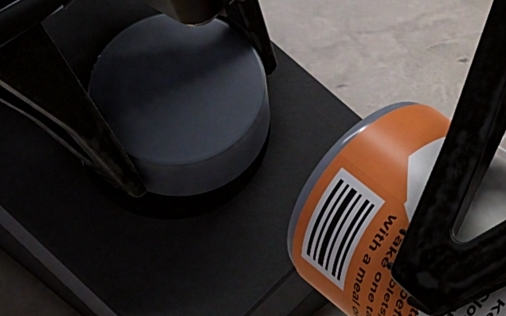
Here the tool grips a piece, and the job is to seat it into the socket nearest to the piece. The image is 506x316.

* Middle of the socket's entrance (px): (173, 128)
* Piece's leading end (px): (182, 117)
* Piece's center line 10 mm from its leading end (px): (179, 100)
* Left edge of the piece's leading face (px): (97, 138)
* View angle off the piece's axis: 29°
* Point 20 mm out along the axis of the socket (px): (165, 99)
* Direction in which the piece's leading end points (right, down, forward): [0.07, 0.46, 0.89]
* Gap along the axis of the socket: 8.2 mm
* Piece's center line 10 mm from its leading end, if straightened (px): (178, 103)
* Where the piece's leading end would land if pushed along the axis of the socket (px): (185, 129)
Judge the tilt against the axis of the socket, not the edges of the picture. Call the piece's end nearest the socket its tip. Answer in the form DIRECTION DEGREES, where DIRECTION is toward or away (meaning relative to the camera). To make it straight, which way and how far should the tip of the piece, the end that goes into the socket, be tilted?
away 5
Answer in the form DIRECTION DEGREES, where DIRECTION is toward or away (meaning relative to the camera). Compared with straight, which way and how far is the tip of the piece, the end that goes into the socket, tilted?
toward 5
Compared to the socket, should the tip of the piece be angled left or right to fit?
Right.
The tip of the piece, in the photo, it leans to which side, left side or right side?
left
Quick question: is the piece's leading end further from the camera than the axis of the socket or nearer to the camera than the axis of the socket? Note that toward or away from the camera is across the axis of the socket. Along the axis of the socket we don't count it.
Nearer
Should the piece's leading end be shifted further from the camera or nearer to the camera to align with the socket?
Further
